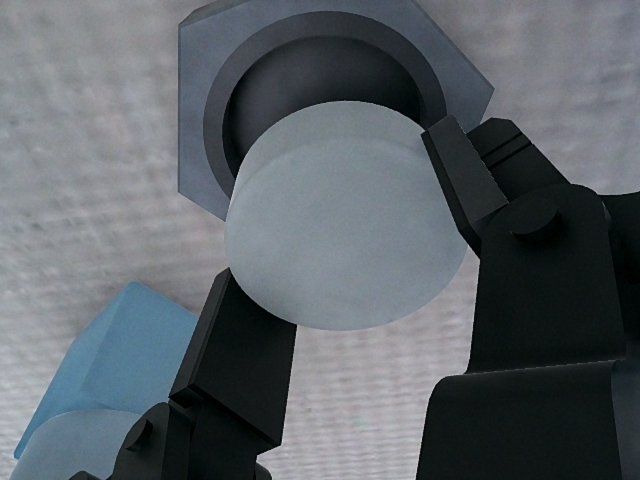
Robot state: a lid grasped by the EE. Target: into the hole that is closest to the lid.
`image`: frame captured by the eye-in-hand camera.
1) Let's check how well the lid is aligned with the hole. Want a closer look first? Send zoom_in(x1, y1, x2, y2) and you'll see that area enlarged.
zoom_in(120, 0, 490, 370)
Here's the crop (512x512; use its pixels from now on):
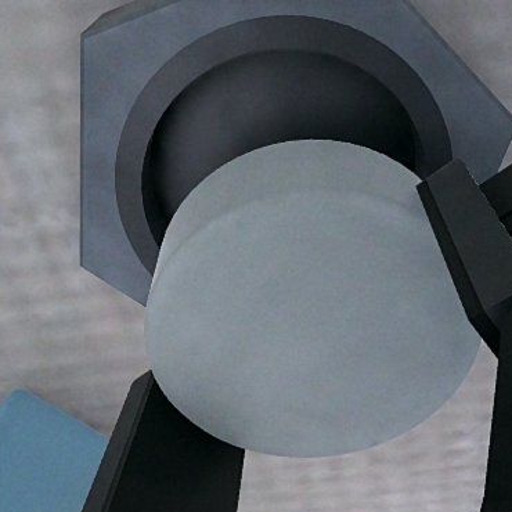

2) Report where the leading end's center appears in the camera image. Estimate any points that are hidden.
(306, 281)

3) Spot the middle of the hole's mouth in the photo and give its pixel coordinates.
(284, 200)

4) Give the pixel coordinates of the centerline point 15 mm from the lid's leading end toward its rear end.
(312, 335)

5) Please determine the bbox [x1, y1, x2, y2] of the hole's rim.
[141, 49, 427, 314]

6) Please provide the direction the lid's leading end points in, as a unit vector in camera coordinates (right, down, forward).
[-0.02, -0.62, 0.79]

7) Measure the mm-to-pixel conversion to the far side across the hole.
4.9

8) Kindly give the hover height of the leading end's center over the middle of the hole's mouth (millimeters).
18 mm

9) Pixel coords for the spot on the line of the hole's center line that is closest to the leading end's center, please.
(287, 248)

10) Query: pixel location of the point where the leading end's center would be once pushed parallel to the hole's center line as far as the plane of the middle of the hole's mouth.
(301, 231)

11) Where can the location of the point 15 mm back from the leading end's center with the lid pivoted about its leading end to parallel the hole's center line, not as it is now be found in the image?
(312, 334)

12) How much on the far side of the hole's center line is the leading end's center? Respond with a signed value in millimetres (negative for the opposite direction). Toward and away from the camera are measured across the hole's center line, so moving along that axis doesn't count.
7

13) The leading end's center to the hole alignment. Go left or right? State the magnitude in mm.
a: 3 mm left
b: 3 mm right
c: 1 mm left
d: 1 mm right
a

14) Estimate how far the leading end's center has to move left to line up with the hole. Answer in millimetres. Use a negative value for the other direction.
3
